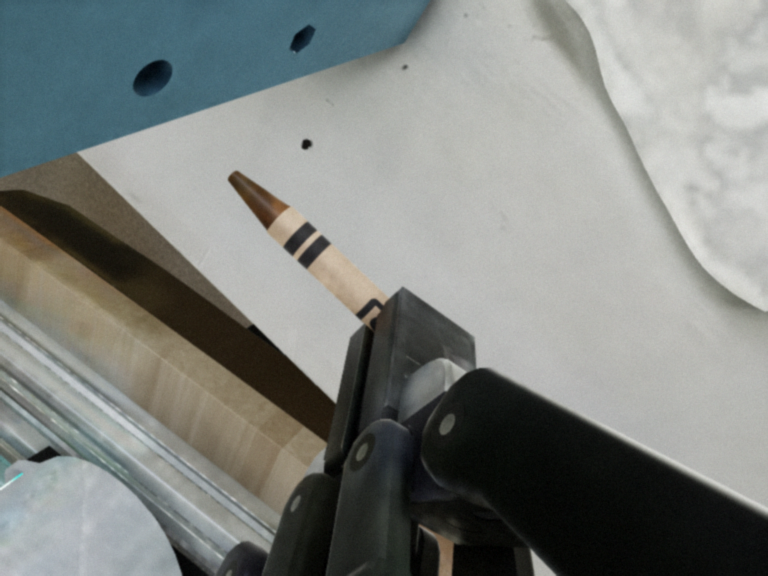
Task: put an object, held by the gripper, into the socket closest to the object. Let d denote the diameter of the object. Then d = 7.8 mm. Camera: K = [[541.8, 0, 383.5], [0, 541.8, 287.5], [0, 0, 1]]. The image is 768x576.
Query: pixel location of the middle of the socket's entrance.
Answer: x=153, y=78

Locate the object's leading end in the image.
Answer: x=232, y=174

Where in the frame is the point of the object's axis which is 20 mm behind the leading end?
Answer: x=301, y=240

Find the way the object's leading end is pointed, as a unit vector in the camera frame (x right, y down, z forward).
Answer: [-0.73, -0.69, -0.06]

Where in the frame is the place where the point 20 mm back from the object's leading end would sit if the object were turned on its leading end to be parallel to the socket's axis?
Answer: x=295, y=243

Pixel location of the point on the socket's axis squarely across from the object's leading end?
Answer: x=235, y=167

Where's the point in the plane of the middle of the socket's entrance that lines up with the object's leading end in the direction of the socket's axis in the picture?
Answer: x=151, y=86

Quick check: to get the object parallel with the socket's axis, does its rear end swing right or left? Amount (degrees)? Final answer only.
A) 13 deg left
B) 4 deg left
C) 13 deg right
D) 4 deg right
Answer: B

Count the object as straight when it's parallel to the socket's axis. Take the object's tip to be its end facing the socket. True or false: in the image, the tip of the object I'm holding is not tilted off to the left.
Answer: False

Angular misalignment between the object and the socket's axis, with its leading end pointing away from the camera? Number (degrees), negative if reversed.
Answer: -6

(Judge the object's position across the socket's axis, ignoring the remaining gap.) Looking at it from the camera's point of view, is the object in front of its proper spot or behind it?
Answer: behind

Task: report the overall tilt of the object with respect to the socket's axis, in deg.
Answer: 7
